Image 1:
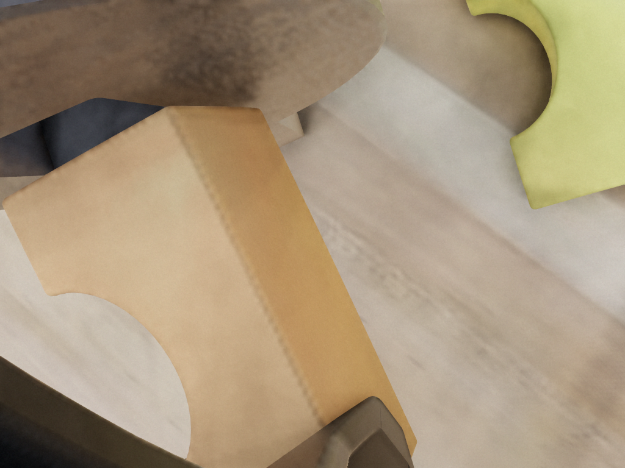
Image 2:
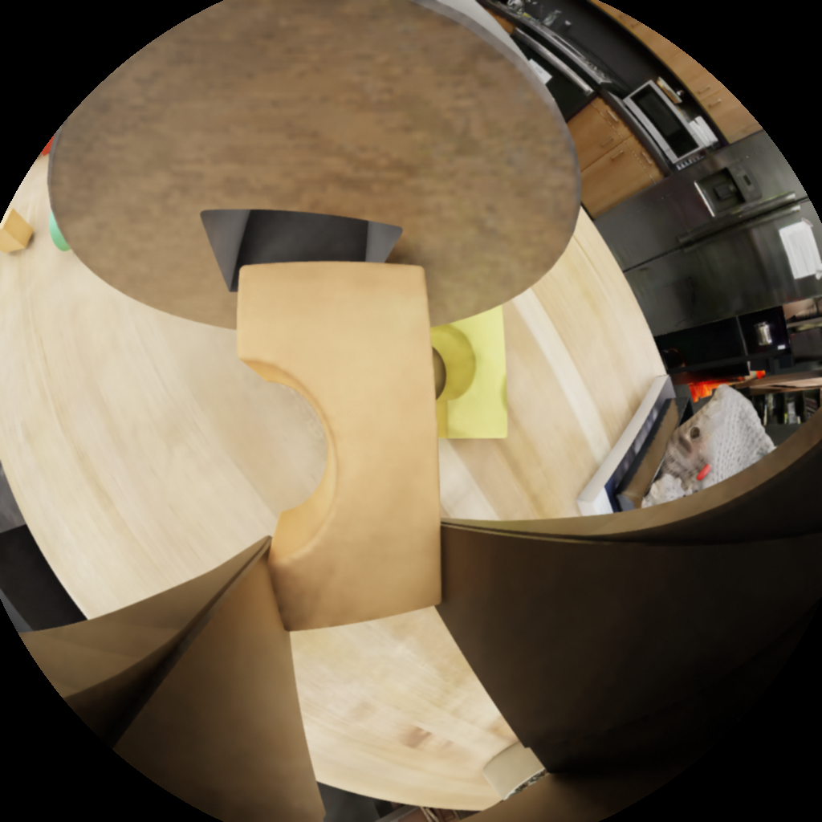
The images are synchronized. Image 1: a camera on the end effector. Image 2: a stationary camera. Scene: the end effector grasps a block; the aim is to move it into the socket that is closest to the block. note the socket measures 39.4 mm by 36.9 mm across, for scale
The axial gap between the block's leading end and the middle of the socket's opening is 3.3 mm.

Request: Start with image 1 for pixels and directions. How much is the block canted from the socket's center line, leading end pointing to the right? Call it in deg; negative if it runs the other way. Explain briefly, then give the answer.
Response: Leading end at (137, 146)
50 mm back along its center line: (250, 384)
If it were straight, that would be at (219, 399)
The difference has a component of 34.0 px to the right
At about 5.34 px/mm, that's 34.0 / 5.34 = 6.4 mm
Its tail end leans asin(6.4 / 50) = 7° that way, so its leading end points to the left
So: -7

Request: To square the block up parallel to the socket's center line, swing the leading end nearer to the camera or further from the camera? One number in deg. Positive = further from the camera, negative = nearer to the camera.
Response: 1

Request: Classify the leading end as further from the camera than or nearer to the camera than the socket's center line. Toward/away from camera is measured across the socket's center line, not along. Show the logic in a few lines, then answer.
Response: Image 1: leading end at (137, 146), socket at (71, 143)
Image 2: leading end at (328, 290), socket at (297, 261)
Let g be the gap along the axis, d the offset away from image 1's camera, and s the offset to the right in image 1
s ≈ 11.1 mm
In image 1 it looks 3.4 mm out along the axis: 0.98 g + 0.21 d - 0.01 s = 3.4
In image 2 it looks 9.0 mm across the axis (right is positive): -0.51 d + 0.86 s = 9.0
Solving: g = 3.4 mm, d = 1.1 mm
So: further

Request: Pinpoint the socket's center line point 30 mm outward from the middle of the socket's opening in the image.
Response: (122, 301)

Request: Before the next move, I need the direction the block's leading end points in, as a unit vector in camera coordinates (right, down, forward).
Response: [-0.42, -0.91, -0.06]

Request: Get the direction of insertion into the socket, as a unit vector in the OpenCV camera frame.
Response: [-0.30, -0.95, -0.02]

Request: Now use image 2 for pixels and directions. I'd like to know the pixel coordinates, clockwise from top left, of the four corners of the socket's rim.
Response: (198, 209), (405, 227), (363, 300), (229, 291)

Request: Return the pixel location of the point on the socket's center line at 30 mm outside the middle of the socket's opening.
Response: (283, 390)

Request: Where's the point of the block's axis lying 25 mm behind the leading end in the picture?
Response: (332, 389)

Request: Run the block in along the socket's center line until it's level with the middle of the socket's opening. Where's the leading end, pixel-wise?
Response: (330, 278)

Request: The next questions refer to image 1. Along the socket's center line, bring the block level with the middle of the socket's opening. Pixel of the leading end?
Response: (132, 129)
